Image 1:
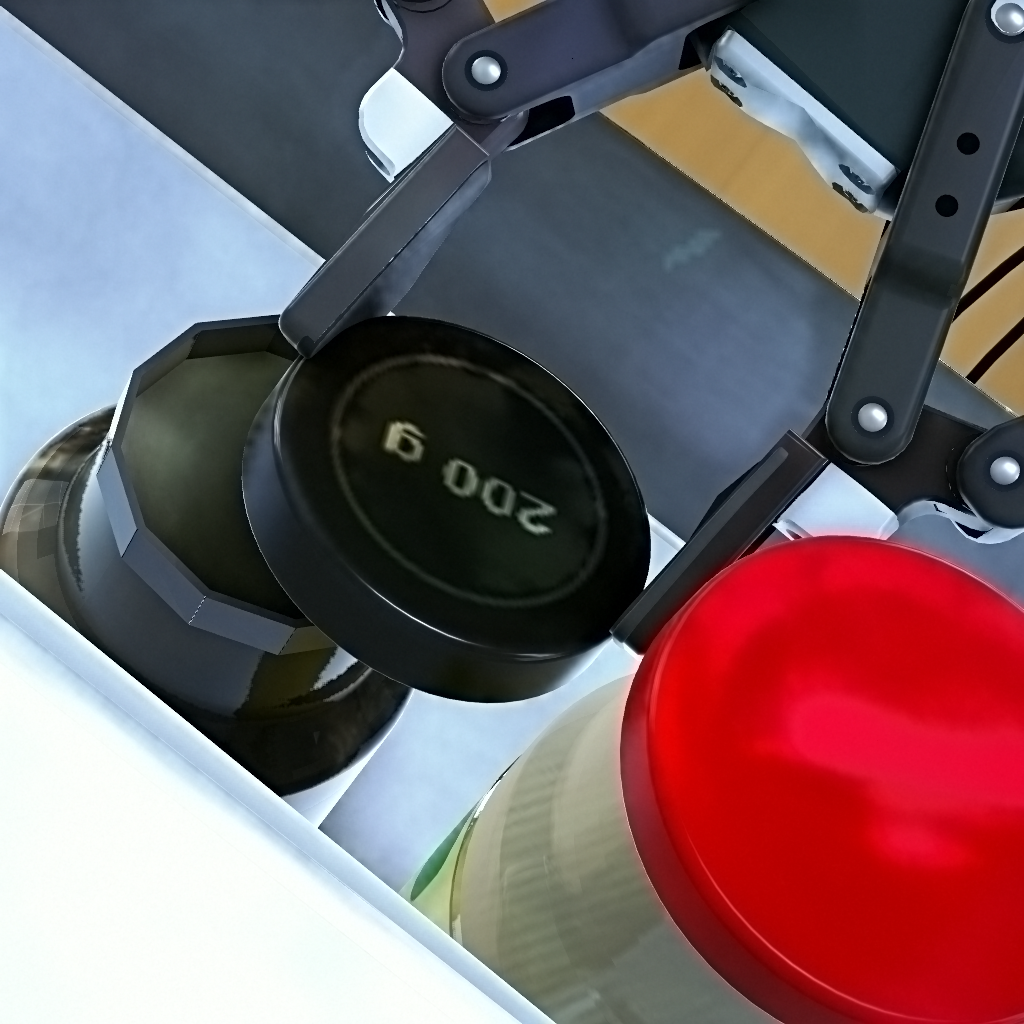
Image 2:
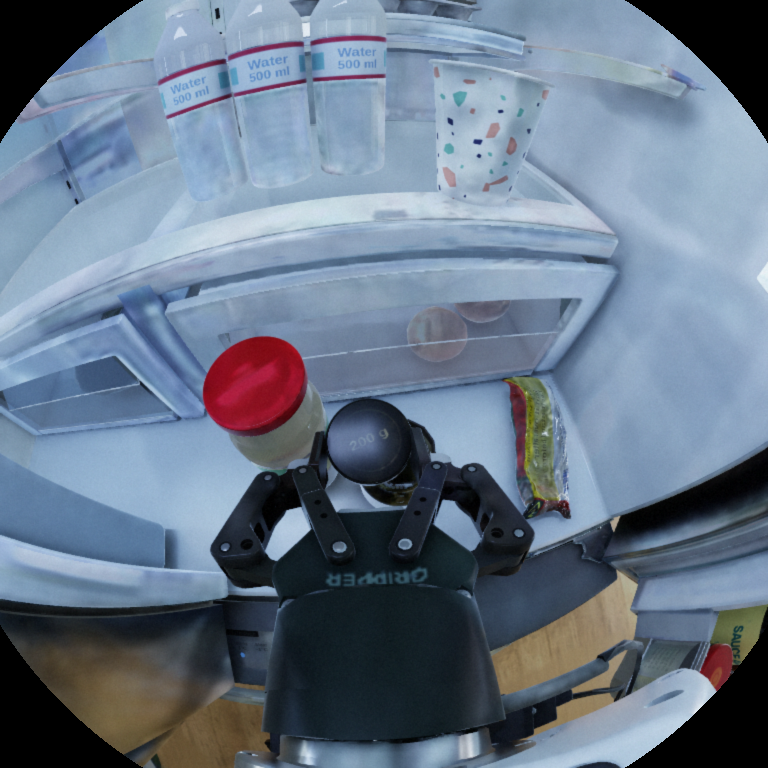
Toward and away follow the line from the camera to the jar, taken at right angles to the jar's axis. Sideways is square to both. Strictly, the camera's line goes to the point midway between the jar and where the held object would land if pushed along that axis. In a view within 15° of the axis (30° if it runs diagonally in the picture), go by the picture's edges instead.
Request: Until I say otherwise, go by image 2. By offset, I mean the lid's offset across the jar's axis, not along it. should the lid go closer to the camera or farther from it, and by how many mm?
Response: farther from the camera, 1.5 mm

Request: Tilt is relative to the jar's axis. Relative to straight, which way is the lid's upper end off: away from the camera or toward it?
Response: Its upper end is off toward the camera.

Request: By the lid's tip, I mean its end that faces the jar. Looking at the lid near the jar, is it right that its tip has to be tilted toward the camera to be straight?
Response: Yes

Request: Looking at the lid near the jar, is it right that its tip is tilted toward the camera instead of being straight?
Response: No

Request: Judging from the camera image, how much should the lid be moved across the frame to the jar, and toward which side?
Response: 22.6 mm toward the right

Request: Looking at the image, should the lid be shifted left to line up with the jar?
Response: No

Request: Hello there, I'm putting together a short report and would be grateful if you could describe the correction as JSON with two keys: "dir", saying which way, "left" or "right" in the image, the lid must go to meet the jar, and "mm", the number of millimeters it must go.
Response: {"dir": "right", "mm": 22.6}
